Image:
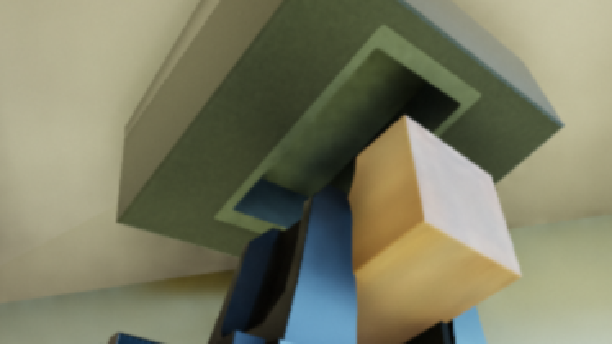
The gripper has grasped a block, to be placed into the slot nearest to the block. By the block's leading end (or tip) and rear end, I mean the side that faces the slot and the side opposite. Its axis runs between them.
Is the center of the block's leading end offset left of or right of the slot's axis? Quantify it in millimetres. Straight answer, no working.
0.2 mm right

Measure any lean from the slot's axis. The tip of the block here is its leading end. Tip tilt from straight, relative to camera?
2° away from the camera.

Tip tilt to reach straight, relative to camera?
2° toward the camera.

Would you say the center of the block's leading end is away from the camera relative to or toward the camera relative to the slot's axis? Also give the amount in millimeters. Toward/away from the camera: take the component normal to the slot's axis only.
0.0 mm

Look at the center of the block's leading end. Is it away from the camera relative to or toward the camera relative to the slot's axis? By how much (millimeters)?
0.0 mm

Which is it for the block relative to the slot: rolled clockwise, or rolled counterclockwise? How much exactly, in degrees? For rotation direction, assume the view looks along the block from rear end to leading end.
2° clockwise

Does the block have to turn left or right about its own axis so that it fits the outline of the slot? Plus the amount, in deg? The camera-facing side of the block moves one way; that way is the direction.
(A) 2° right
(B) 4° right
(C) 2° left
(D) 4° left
C
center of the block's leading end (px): (361, 218)
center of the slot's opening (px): (344, 158)
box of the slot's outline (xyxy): [231, 46, 462, 240]
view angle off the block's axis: 49°
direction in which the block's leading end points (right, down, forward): [-0.14, -0.75, 0.65]
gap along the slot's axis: 21.8 mm
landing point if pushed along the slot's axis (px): (345, 157)
